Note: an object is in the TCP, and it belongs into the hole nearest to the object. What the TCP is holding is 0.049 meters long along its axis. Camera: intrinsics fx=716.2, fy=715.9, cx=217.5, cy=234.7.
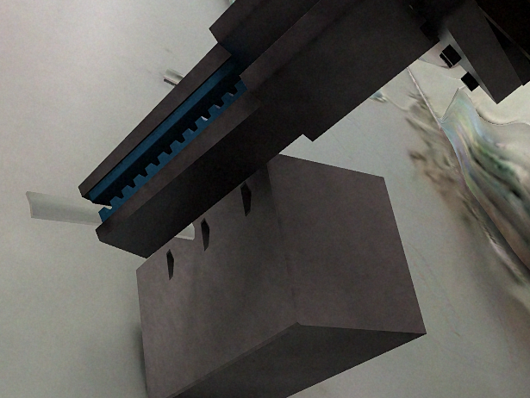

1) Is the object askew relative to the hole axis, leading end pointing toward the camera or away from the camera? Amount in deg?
away, 11.7°
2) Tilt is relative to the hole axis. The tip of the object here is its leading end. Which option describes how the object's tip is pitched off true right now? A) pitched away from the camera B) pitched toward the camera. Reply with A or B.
A
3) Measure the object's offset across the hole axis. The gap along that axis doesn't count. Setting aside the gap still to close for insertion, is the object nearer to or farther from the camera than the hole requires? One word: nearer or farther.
farther
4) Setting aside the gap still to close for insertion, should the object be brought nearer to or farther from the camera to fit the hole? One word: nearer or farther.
nearer
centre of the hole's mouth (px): [206, 233]
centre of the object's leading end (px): [192, 230]
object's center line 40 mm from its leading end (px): [63, 209]
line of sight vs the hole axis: 59.7°
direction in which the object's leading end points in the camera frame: [0.72, 0.12, 0.68]
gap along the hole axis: 3 mm
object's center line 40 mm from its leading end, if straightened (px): [48, 209]
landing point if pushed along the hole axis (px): [201, 231]
